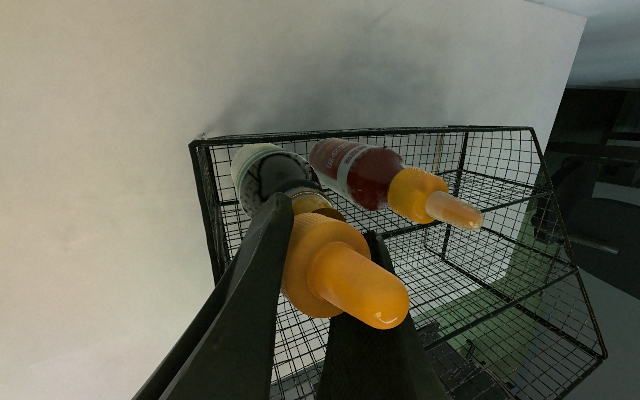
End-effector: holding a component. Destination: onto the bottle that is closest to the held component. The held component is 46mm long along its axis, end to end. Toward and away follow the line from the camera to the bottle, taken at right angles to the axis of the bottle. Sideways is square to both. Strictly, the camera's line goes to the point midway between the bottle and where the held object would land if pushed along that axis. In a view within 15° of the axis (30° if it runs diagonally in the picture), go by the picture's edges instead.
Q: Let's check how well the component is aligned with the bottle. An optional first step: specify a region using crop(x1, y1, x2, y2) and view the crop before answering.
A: crop(210, 100, 510, 400)
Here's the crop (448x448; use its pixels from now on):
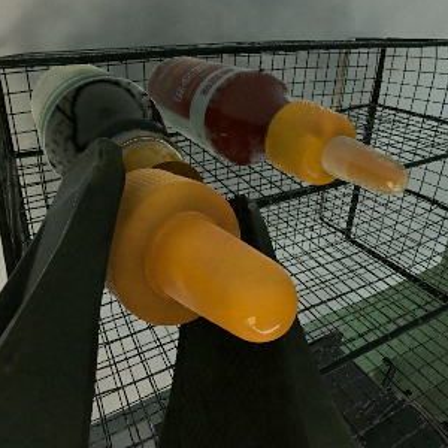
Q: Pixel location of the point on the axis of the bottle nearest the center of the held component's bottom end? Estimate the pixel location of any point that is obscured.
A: (181, 218)
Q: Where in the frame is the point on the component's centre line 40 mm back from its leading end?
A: (247, 301)
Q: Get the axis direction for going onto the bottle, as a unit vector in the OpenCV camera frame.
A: [-0.40, -0.31, 0.86]
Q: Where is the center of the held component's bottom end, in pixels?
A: (145, 231)
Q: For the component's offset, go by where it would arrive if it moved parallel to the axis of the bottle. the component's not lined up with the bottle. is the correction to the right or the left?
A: to the right
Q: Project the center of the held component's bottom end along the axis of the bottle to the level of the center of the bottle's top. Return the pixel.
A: (133, 213)
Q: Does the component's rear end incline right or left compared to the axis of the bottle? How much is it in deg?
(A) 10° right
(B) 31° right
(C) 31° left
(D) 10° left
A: A
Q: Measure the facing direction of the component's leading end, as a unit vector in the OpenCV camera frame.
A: [-0.43, -0.04, 0.90]
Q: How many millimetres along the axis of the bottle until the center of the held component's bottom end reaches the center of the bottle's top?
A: 9.5 mm
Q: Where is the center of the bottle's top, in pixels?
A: (166, 202)
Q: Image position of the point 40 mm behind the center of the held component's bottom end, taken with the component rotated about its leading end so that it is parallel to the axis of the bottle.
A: (238, 367)
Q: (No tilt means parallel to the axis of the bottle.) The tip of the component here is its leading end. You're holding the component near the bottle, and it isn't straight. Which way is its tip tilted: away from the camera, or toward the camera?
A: away
